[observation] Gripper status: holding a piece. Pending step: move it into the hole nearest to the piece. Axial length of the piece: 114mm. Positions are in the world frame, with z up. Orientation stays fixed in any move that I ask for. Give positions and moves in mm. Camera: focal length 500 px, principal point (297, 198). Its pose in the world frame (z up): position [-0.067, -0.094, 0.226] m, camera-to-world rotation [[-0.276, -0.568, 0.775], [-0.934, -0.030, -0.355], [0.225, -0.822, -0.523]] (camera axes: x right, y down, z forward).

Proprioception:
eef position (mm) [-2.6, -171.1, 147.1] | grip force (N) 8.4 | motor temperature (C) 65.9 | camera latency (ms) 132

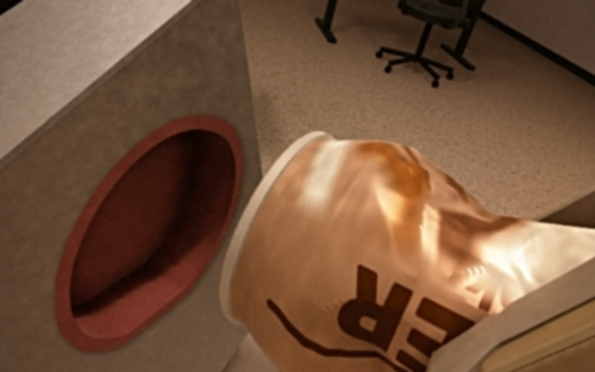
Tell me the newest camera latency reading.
132 ms
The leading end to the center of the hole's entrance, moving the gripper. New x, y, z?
[10.5, -143.4, 133.6]
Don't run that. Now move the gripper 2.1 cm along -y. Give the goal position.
[-2.6, -192.1, 147.1]
